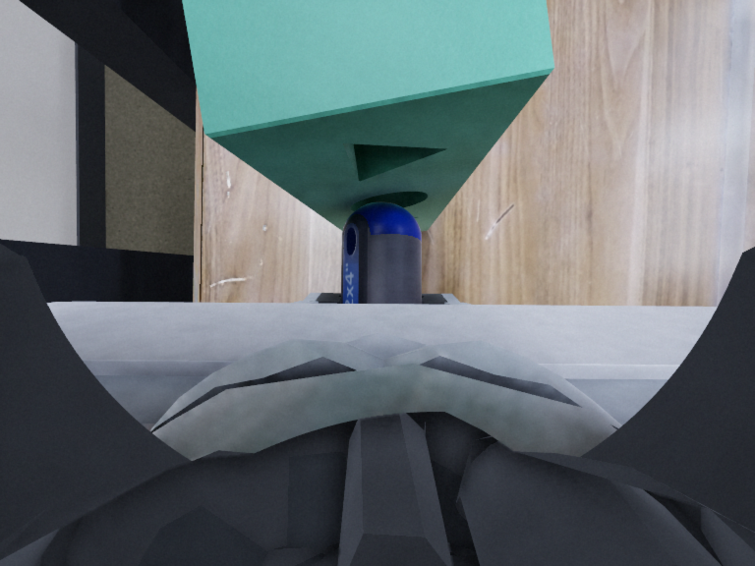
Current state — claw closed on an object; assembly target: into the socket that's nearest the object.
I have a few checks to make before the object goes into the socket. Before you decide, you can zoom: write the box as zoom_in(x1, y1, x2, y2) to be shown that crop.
zoom_in(310, 130, 480, 300)
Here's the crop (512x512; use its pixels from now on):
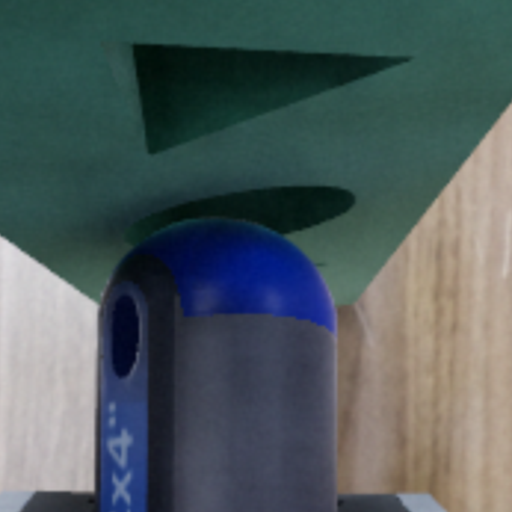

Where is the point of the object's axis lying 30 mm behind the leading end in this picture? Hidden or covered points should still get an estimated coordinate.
(216, 438)

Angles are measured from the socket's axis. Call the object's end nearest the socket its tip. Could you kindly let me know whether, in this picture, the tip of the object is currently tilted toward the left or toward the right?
The tip is tilted toward the right.

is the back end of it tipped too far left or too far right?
left

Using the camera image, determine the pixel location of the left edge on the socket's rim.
(122, 240)

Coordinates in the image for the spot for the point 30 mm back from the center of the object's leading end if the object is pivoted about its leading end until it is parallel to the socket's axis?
(248, 437)

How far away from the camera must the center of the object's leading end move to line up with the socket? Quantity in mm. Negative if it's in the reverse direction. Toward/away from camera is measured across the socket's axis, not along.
4.2

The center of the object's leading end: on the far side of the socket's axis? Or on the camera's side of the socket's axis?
Camera's side

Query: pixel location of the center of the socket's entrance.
(238, 221)

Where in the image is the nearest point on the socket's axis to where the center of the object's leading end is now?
(240, 232)

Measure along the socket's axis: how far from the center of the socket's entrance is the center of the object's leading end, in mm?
1.6 mm

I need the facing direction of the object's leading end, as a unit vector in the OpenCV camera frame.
[0.01, -1.00, 0.09]

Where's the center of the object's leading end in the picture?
(217, 230)

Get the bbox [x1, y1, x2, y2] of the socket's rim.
[121, 185, 356, 250]

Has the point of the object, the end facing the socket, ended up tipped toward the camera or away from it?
Away from it

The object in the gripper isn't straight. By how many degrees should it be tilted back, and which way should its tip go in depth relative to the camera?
8°, tip toward the camera

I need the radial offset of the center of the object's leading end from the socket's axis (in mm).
5.3 mm
